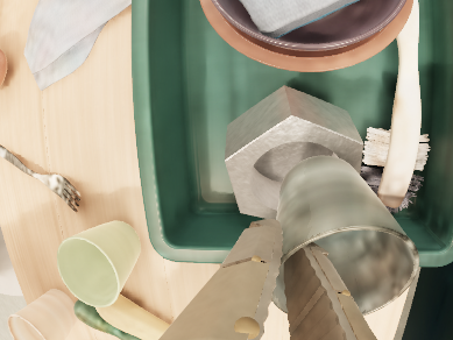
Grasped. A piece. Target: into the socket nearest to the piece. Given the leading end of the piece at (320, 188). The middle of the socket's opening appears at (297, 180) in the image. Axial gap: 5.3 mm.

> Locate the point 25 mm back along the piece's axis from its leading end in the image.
(326, 212)
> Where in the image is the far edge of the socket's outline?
(305, 211)
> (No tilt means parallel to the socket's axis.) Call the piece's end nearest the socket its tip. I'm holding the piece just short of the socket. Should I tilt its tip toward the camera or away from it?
Toward the camera.
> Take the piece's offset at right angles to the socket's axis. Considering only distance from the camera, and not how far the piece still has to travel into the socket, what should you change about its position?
Move it closer to the camera
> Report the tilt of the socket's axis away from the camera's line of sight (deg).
43 degrees
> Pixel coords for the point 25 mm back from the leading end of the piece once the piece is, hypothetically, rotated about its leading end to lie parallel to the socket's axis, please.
(326, 216)
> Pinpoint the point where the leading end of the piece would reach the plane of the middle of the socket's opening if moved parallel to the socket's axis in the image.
(318, 183)
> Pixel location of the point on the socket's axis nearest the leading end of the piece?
(298, 185)
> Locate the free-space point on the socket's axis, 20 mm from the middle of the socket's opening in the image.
(301, 201)
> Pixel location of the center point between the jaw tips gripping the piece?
(276, 246)
